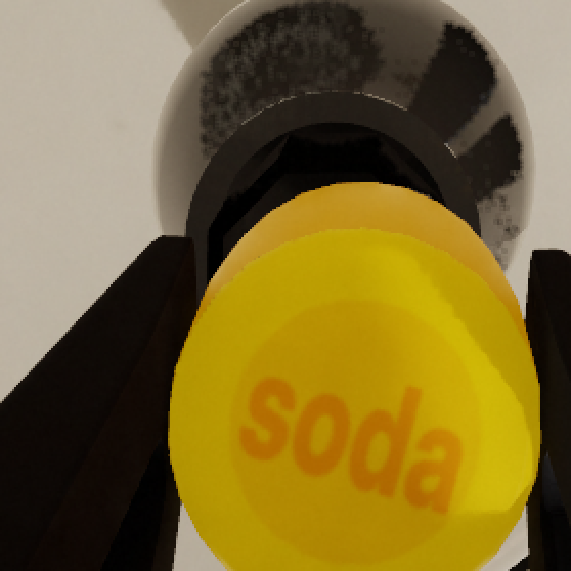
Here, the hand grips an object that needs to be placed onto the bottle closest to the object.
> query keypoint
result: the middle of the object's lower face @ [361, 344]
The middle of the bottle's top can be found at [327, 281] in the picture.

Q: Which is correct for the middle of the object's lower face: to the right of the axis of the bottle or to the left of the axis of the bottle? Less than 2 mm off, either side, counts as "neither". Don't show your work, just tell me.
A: Right
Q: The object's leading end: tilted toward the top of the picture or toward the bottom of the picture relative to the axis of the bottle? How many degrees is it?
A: Up, 0.9 deg
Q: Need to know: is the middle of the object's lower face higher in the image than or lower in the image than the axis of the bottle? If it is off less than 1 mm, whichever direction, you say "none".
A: Lower
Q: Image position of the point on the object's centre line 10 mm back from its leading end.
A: [358, 385]
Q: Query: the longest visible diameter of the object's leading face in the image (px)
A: 332 px
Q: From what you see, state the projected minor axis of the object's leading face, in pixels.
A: 316 px
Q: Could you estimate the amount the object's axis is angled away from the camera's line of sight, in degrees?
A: 17.2 deg
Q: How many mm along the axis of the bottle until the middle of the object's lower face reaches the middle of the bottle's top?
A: Unclear when looking along the axis: probably 0 to 7 mm. A look from the side would settle it.
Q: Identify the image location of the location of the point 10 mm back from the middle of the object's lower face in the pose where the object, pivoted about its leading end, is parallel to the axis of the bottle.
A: [359, 383]
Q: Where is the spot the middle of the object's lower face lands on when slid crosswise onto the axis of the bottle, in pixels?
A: [326, 288]
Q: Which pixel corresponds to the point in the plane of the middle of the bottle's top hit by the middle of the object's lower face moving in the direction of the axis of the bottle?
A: [361, 336]
